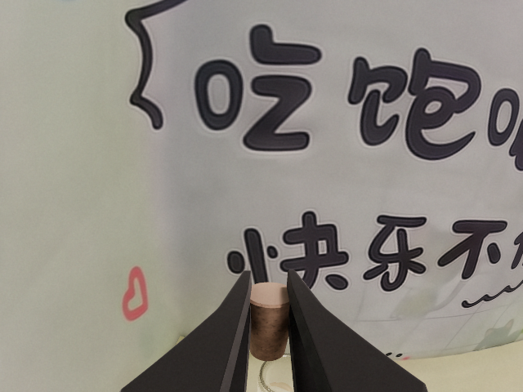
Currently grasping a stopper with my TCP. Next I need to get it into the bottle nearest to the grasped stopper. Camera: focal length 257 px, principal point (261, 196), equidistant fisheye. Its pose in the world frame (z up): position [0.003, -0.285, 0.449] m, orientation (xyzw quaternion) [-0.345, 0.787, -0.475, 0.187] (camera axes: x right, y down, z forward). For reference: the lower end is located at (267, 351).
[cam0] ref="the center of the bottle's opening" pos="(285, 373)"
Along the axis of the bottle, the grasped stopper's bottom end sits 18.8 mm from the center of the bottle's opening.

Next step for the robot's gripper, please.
Tilt the stopper's back end 4 degrees right and 22 degrees to the near side, pivoting on its lower end. Move the stopper 11.4 mm right and 2.6 mm to the near side. Then slide it straight in.
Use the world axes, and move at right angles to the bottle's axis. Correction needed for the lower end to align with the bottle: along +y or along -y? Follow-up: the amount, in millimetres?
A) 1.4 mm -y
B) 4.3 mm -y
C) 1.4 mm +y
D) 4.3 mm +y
B
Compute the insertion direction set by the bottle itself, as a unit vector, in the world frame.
[0.00, 0.00, -1.00]
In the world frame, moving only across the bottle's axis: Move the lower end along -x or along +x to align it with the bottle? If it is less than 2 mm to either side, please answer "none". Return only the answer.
-x
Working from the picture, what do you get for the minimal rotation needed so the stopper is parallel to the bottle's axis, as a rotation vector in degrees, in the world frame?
[-16, -16, 0]
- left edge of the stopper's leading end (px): (250, 348)
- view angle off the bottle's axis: 23 degrees
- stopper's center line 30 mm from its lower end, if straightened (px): (271, 318)
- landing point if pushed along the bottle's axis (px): (265, 365)
